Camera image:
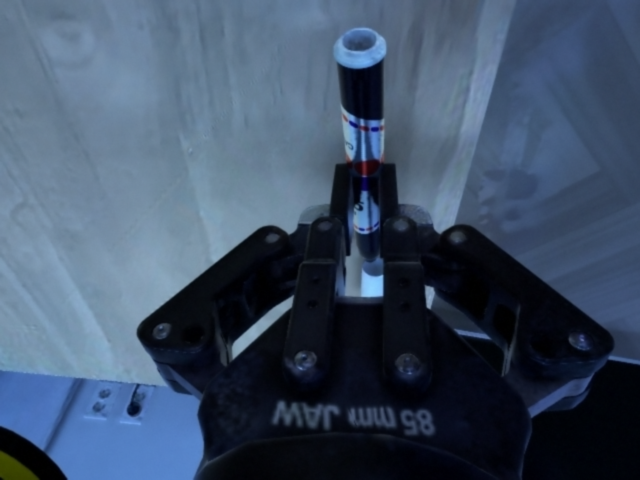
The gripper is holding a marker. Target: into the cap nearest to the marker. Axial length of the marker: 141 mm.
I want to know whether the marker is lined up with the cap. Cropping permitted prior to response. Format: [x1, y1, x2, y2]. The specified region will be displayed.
[340, 200, 440, 300]
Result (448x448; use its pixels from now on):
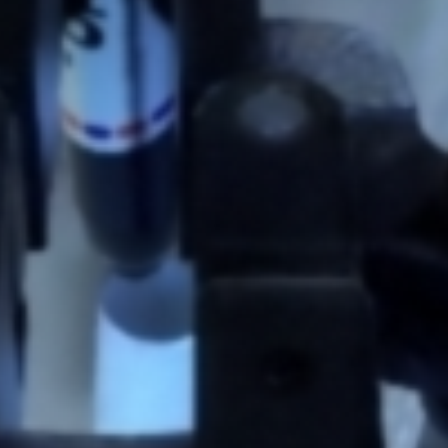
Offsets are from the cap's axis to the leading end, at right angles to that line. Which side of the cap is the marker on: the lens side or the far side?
the far side
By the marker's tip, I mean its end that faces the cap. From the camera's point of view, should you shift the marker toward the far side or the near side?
The near side
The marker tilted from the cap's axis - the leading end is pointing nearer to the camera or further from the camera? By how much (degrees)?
Further, 14°
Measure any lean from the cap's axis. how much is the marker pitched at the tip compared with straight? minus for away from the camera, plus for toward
-14°
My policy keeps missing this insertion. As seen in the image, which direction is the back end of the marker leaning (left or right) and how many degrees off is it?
Left, 3 degrees
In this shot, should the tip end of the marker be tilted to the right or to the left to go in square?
It should be tilted to the left.
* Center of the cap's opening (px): (156, 299)
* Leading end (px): (135, 275)
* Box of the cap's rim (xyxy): [100, 259, 212, 342]
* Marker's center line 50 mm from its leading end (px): (124, 48)
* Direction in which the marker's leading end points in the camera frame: [0.12, 0.52, 0.85]
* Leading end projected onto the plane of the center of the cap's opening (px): (134, 284)
